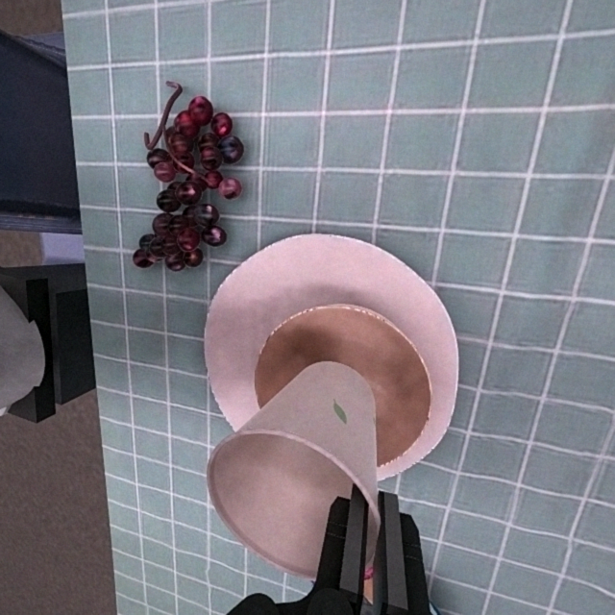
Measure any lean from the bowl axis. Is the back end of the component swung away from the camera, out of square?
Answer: Yes

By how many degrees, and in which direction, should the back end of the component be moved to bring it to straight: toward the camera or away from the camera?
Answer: 6°, toward the camera

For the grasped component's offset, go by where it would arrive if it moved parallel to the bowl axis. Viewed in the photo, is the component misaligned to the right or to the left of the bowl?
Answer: Left

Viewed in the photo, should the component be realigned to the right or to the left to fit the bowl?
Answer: Right

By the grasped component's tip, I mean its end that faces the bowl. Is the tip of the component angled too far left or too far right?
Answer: Too far right

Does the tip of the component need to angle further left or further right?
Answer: Further left

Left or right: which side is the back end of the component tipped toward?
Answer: Left
